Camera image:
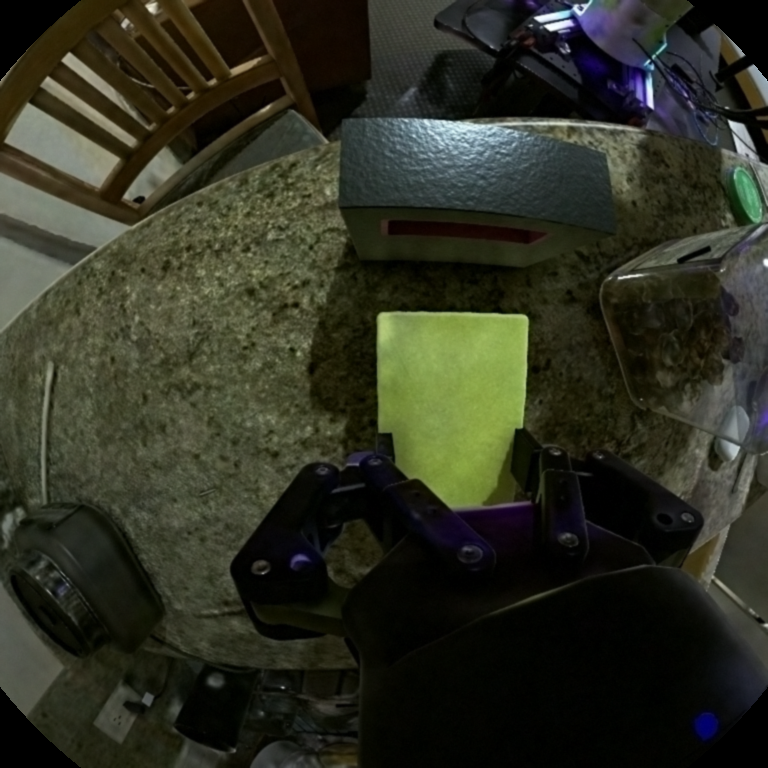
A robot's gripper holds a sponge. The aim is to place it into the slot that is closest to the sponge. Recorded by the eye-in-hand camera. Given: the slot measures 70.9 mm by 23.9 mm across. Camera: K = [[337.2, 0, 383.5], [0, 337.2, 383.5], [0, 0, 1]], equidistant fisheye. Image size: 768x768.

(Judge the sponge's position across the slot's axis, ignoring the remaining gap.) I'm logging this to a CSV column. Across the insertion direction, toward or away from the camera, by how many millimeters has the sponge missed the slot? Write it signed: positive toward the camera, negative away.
-4.0

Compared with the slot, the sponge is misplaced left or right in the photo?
Left
